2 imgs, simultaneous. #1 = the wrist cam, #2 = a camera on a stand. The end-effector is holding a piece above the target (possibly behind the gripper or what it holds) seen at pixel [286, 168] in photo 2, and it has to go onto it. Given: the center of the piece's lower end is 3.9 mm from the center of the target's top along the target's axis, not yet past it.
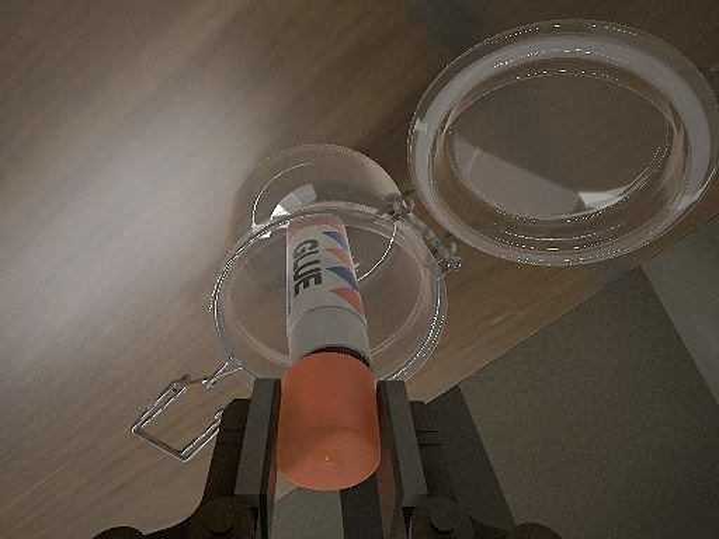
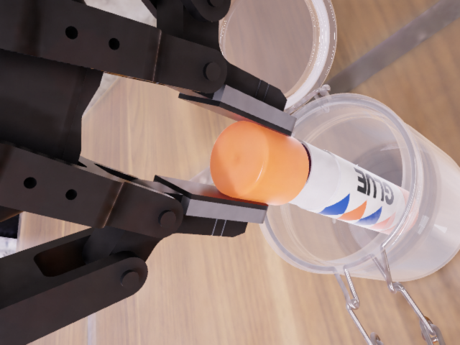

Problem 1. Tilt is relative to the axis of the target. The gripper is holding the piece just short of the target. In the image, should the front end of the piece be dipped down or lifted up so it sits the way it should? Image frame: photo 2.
down

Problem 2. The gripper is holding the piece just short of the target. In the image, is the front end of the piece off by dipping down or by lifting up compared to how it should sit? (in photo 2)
up

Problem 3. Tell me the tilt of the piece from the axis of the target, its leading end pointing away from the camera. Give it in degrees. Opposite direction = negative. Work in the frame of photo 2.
5
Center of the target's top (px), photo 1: [332, 377]
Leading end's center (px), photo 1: [328, 387]
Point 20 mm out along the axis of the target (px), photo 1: [338, 428]
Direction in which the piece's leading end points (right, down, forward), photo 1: [-0.05, -0.56, 0.83]
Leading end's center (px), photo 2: [278, 170]
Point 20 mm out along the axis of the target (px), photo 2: [251, 154]
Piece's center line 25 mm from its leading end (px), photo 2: [235, 157]
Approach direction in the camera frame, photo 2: [0.71, 0.24, 0.66]
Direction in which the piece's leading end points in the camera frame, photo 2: [0.68, 0.16, 0.72]
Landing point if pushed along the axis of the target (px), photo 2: [284, 172]
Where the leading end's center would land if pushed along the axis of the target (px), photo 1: [327, 378]

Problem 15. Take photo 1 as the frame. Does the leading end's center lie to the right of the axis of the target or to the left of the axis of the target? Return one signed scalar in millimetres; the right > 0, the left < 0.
-1.6

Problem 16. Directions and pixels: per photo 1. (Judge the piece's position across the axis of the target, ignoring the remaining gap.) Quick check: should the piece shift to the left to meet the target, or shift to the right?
It should shift to the right.
